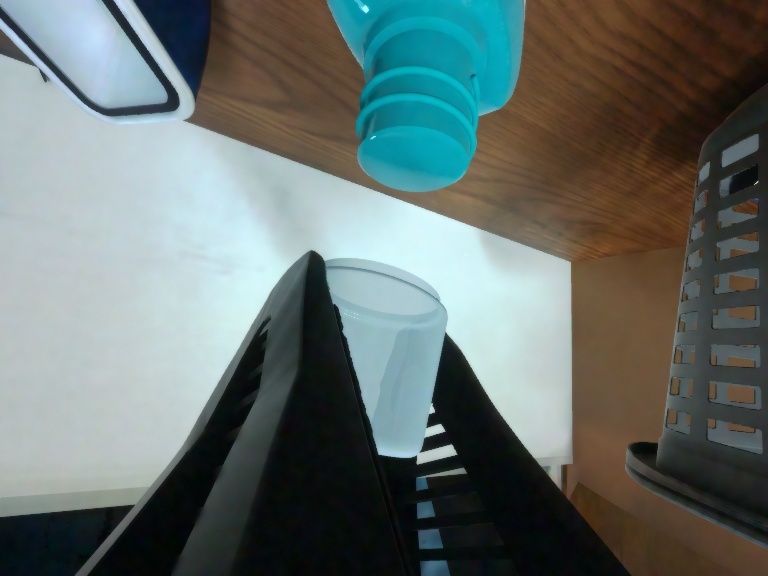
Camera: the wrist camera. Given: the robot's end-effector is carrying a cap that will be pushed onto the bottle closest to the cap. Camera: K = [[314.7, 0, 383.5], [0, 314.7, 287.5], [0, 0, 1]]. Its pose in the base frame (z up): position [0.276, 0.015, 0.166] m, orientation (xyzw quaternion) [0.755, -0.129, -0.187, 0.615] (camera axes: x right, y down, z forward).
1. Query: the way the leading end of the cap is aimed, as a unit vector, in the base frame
[0.01, -0.24, -0.97]

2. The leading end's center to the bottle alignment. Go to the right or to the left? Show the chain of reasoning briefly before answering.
Leading end at (376, 290), bottle at (411, 167)
Gap along the axis ≈ 29.7 mm
Pushed straight on, it lands at (391, 175)
Its miss has a component of 18.7 px to the left
Scale that way ≈ 4.08 px/mm
Offset = 18.7 / 4.08 = 4.6 mm
Answer: Right

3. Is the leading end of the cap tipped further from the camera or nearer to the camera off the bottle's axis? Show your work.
If it were straight, the cap would be seen about 81° from end-on
It's seen about 69° from end-on
Its tail end leans 81 - 69 = 12° nearer to the camera, so its leading end points further from the camera
Answer: Further

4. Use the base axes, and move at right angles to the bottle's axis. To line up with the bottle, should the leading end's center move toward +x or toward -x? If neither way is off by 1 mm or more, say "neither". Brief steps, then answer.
Move to the right ≈ 4.6 mm, along [0.90, -0.44, 0.00]
Move further from the camera ≈ -4.7 mm, along [-0.44, -0.90, 0.00]
x: 4.6 × 0.9 + -4.7 × -0.44 = 6.2 mm
Answer: +x

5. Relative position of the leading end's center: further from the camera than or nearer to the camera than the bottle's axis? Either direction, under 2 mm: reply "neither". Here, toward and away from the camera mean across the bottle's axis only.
Further

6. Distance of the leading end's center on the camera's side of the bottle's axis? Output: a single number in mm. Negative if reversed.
-4.7

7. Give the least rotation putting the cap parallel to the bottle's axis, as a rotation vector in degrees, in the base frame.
[14, 1, 0]

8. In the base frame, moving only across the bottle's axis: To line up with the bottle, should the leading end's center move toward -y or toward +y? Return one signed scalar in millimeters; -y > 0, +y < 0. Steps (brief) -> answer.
Move to the right ≈ 4.6 mm, along [0.90, -0.44, 0.00]
Move further from the camera ≈ -4.7 mm, along [-0.44, -0.90, 0.00]
y: 4.6 × -0.44 + -4.7 × -0.9 = 2.2 mm
Answer: -2.2

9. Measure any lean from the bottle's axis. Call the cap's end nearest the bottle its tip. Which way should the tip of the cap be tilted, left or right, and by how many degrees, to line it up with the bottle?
Left, 7 degrees
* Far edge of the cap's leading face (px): (374, 310)
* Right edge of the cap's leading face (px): (439, 305)
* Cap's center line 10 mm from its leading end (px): (365, 330)
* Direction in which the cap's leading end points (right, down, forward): [0.23, -0.90, 0.38]
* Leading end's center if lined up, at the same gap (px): (397, 289)
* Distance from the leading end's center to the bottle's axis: 6.6 mm
